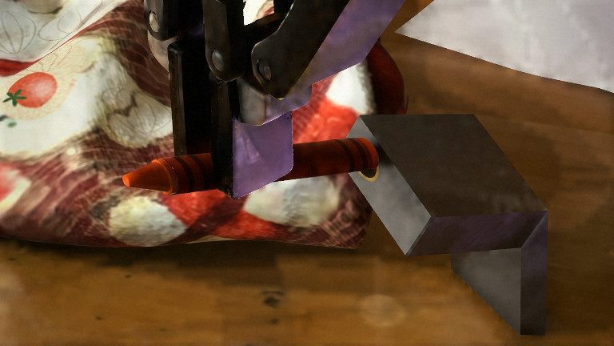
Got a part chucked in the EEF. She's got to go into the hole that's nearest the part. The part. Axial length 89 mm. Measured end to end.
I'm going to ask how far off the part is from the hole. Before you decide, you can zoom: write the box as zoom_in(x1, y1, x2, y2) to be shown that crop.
zoom_in(240, 90, 430, 280)
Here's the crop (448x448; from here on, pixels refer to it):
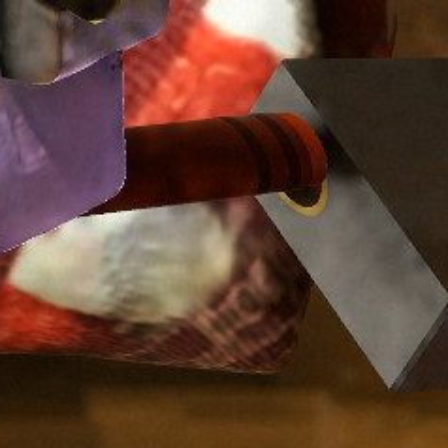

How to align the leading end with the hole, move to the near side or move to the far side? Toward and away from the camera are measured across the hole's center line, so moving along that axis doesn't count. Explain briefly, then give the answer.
Leading end at [302, 148], hole at [293, 165]
Gap along the axis ≈ 2.9 mm
Pushed straight in, it lands at [320, 148]
Its miss has a component of 27.5 px to the near side
Scale that way ≈ 5.36 px/mm
Offset = 27.5 / 5.36 = 5.1 mm
Answer: Far side

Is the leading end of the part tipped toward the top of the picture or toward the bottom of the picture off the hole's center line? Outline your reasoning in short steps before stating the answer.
Leading end at [302, 148]
20 mm back along its center line: [186, 161]
If it were straight, that would be at [179, 151]
The difference has a component of 10.0 px toward the bottom of the picture
At about 8.3 px/mm, that's 10.0 / 8.3 = 1.2 mm
Its back end leans asin(1.2 / 20) = 3° that way, so its leading end points toward the top of the picture
Answer: Up

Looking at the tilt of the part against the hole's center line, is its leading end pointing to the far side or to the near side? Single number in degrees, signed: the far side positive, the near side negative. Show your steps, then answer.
Leading end at [302, 148]
20 mm back along its center line: [186, 161]
If it were straight, that would be at [179, 151]
The difference has a component of 7.0 px to the near side
At about 5.35 px/mm, that's 7.0 / 5.35 = 1.3 mm
Its back end leans asin(1.3 / 20) = 4° that way, so its leading end points to the far side
Answer: 4

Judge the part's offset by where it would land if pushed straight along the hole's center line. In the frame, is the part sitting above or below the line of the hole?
Above

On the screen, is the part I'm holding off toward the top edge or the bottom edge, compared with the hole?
top
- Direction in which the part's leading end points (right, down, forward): [0.72, -0.09, 0.69]
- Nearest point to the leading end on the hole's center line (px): [275, 165]
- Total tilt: 5 degrees
